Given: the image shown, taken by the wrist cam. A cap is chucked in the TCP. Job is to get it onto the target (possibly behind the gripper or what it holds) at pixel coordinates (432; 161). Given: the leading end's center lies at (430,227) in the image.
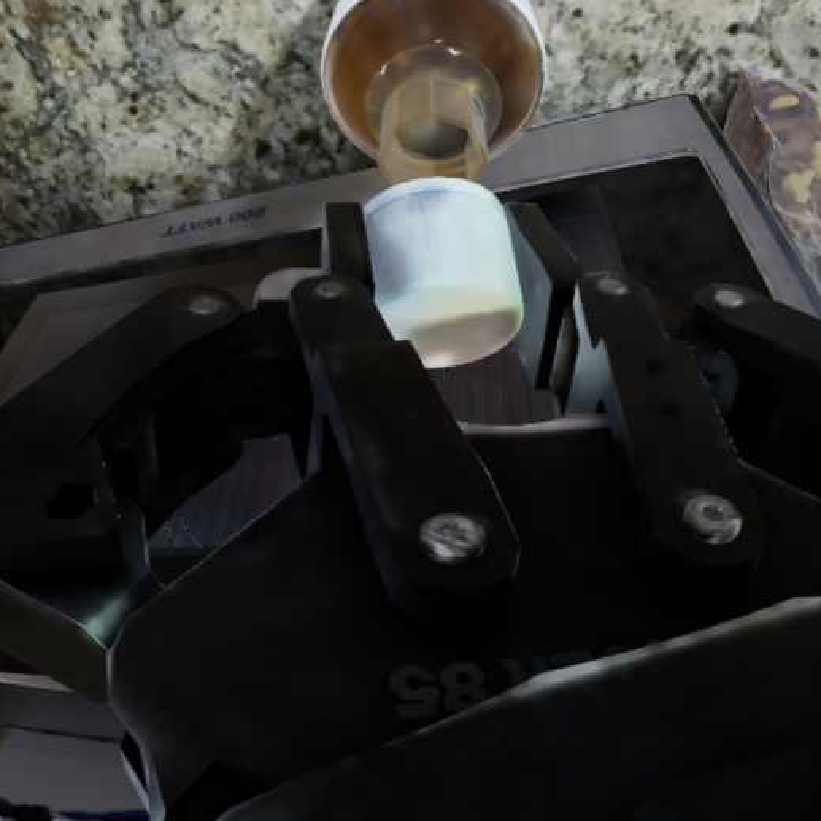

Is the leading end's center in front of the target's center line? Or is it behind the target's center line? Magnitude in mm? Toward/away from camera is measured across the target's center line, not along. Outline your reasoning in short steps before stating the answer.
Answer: Leading end at (430,227), target at (432,161)
Gap along the axis ≈ 27.9 mm
Pushed straight on, it lands at (431,160)
Its miss has a component of 1.2 px toward the viewer
Scale that way ≈ 3.87 px/mm
Offset = 1.2 / 3.87 = 0.3 mm
=> 0.3 mm in front
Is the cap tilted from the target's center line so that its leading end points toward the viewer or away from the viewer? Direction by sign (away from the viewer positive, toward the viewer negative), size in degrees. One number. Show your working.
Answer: Leading end at (430,227)
20 mm back along its center line: (439,312)
If it were straight, that would be at (429,288)
The difference has a component of 28.0 px away from the viewer
At about 4.32 px/mm, that's 28.0 / 4.32 = 6.5 mm
Its rear end leans asin(6.5 / 20) = 19° that way, so its leading end points toward the viewer
=> -19
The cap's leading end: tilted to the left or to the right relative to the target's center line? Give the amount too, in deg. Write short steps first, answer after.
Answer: Leading end at (430,227)
20 mm back along its center line: (439,312)
If it were straight, that would be at (429,288)
The difference has a component of 10.4 px to the right
At about 5.52 px/mm, that's 10.4 / 5.52 = 1.9 mm
Its rear end leans asin(1.9 / 20) = 5° that way, so its leading end points to the left
=> 5 degrees left
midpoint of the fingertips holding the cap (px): (426,245)
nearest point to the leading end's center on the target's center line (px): (432,228)
